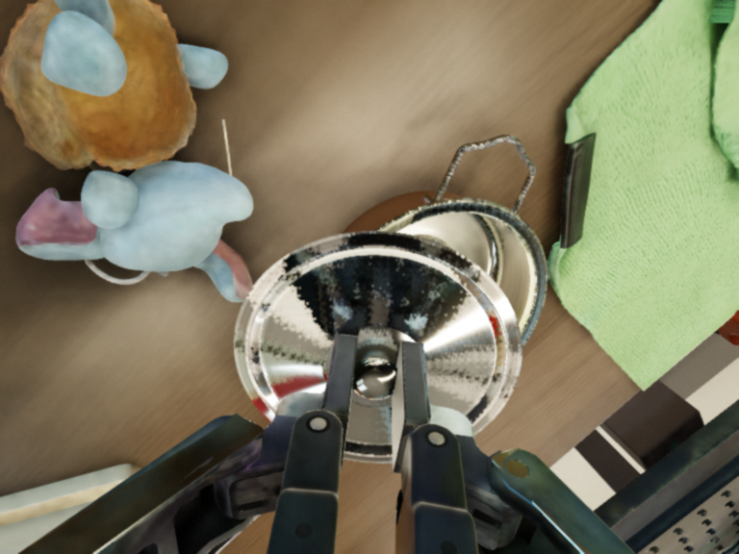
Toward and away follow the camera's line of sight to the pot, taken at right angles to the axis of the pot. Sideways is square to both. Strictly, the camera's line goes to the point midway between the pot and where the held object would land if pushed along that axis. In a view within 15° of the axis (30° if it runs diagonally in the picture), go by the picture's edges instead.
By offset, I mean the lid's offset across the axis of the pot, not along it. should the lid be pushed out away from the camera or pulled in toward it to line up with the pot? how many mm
pushed out away from the camera, 18 mm

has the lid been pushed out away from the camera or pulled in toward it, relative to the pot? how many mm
pulled in toward the camera, 18 mm

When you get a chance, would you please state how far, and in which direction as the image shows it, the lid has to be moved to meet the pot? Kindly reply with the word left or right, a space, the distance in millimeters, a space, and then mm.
right 28 mm

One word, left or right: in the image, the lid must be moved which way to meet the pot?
right

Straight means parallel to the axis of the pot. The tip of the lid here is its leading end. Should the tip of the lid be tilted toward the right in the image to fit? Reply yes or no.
no

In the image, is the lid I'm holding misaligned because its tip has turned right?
Yes

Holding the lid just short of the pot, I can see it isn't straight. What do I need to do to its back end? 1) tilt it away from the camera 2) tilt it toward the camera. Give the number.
1
